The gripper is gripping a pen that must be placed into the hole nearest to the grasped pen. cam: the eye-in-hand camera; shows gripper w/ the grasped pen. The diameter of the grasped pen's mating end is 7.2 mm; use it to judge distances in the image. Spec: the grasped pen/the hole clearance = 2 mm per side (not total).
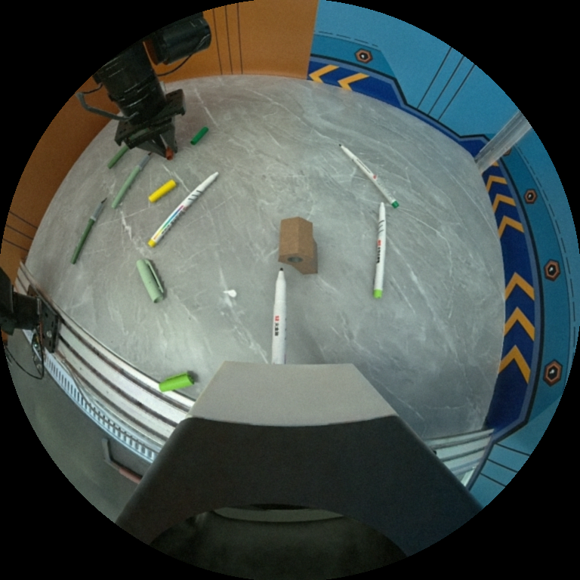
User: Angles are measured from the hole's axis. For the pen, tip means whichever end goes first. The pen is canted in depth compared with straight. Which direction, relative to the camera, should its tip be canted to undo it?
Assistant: Toward the camera

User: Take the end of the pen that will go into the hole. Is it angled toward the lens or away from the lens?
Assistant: Away from the lens

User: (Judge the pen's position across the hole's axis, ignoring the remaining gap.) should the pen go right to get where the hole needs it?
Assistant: yes

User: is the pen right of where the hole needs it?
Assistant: no
